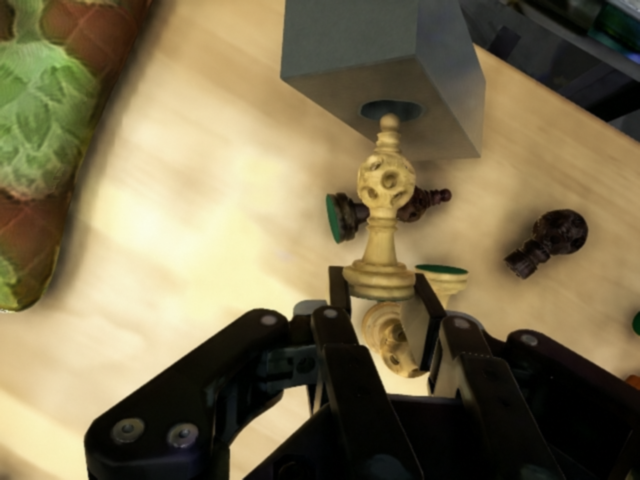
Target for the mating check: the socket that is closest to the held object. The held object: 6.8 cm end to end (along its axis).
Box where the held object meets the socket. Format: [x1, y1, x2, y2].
[270, 60, 540, 330]
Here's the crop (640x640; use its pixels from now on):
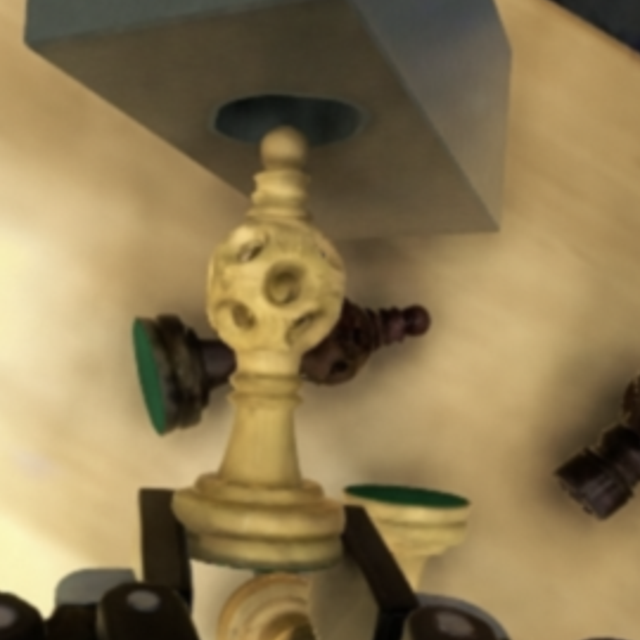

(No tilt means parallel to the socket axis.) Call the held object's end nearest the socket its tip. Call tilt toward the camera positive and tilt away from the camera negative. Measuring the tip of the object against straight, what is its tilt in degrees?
+5°
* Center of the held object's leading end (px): [286, 127]
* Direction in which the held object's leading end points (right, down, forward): [0.06, -1.00, -0.07]
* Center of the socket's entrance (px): [286, 122]

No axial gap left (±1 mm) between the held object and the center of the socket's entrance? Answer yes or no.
Yes
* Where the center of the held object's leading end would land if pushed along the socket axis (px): [286, 122]
